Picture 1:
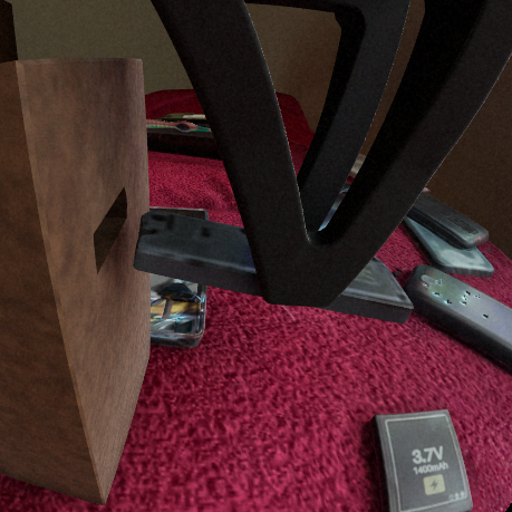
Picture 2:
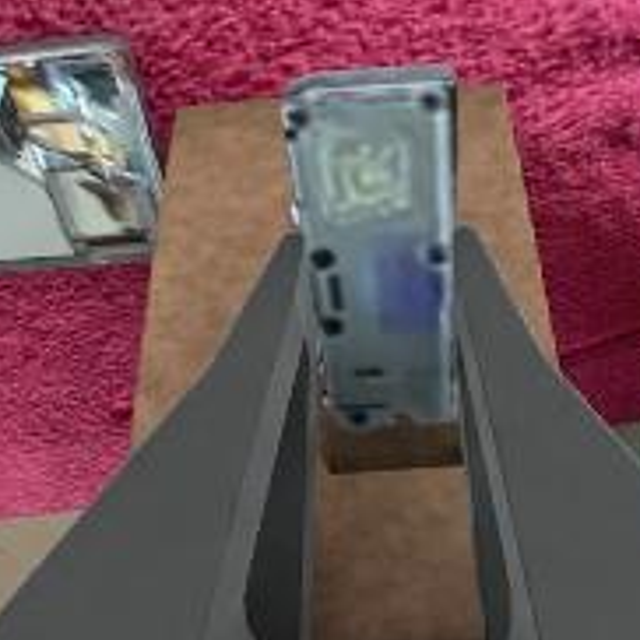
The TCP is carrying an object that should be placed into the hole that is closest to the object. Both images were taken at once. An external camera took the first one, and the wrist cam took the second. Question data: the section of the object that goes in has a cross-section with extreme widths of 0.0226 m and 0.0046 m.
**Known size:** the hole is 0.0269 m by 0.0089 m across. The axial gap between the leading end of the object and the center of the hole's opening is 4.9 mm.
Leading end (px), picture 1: [136, 234]
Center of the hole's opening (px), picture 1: [113, 223]
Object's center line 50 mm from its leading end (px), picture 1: [343, 276]
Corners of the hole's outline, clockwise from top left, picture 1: [125, 183], [127, 216], [97, 275], [92, 234]
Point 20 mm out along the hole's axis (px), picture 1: [205, 229]
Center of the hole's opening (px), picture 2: [397, 447]
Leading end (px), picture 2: [393, 421]
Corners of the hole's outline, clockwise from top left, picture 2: [319, 430], [473, 419], [478, 464], [319, 475]
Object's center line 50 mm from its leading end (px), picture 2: [372, 181]
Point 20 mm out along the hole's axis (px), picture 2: [392, 385]
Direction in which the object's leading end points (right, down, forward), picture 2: [0.04, 0.74, 0.67]
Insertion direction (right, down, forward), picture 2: [0.03, 0.63, 0.78]
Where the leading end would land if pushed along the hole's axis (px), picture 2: [394, 435]
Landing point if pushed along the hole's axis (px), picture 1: [114, 232]
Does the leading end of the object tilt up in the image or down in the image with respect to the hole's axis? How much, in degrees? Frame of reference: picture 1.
Up, 8°
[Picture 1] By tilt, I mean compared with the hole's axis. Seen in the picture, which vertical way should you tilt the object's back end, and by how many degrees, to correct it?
Up, 8°
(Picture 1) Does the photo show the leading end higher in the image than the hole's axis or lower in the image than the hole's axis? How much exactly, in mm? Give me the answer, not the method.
Lower, 2 mm
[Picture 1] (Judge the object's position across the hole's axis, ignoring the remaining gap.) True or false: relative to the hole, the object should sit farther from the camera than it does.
False
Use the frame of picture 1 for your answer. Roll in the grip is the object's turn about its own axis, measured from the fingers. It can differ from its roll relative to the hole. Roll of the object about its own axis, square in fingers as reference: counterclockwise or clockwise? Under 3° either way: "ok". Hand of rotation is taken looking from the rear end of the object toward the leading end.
ok
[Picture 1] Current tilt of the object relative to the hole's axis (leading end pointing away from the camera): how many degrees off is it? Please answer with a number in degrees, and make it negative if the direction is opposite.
-4
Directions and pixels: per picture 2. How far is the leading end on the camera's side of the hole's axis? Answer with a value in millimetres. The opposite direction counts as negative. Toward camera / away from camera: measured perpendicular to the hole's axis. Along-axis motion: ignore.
-2
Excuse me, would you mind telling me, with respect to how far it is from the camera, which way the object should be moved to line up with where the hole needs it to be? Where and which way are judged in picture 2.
Nearer the camera
